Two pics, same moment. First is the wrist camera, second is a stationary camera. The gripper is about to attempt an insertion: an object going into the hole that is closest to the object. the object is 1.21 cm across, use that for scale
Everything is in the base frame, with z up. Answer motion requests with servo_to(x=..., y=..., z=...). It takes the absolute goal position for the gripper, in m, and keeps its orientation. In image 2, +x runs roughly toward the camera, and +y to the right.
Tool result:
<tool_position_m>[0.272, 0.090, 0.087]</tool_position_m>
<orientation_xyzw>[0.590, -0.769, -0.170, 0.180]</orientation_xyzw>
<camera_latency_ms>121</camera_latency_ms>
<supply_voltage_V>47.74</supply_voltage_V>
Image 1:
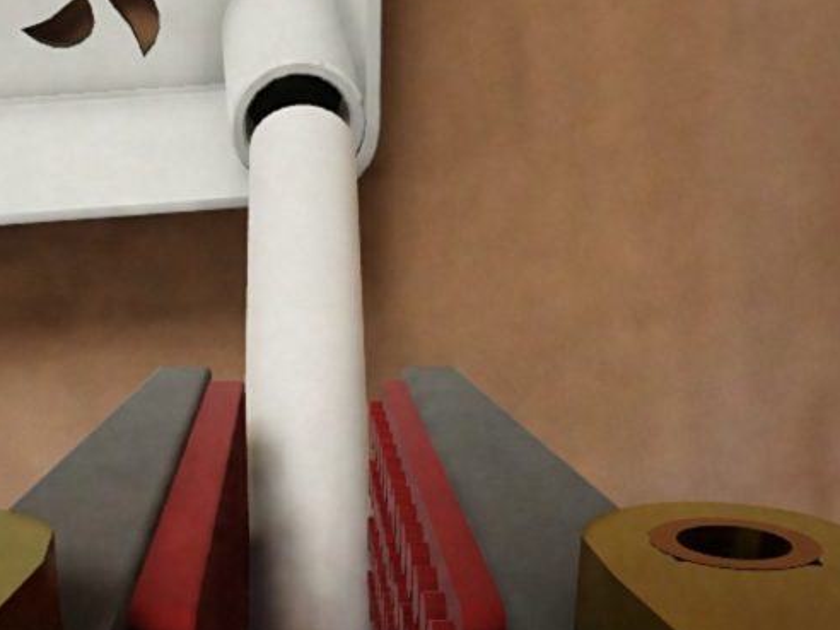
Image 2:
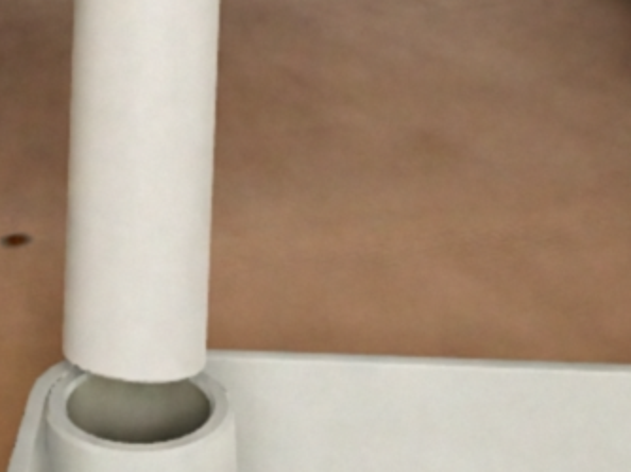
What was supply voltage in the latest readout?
47.74 V
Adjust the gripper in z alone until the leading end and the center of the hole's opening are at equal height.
servo_to(x=0.272, y=0.090, z=0.083)
